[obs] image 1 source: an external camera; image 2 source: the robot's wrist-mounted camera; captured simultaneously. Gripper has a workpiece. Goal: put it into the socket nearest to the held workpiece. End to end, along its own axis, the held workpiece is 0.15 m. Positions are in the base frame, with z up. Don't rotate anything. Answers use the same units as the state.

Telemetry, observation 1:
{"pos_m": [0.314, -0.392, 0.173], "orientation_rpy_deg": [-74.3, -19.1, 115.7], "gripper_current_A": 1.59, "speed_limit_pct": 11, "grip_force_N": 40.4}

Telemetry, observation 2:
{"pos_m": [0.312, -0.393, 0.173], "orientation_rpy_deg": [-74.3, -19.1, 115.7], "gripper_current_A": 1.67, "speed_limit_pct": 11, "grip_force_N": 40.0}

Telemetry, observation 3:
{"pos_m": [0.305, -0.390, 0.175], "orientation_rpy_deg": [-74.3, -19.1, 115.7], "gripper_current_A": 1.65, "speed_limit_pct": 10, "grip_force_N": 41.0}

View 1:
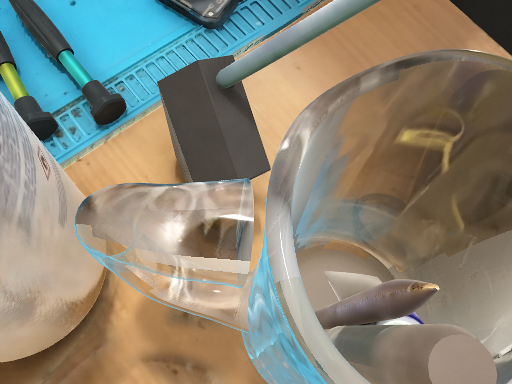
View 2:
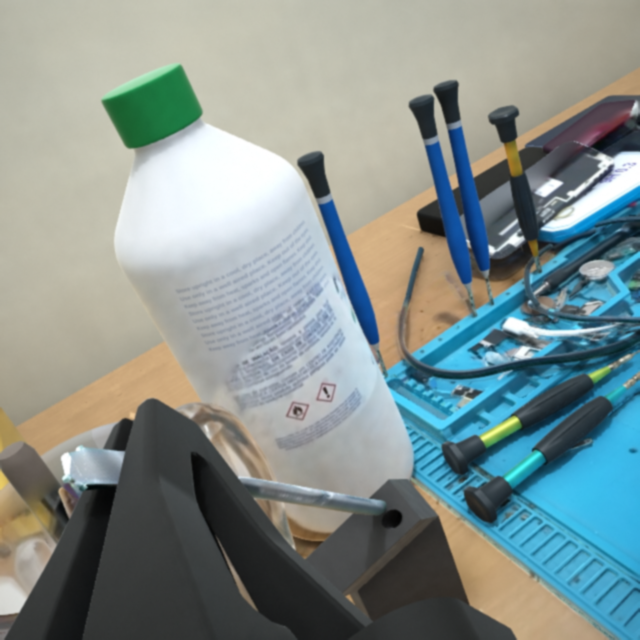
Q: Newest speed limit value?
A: 10%
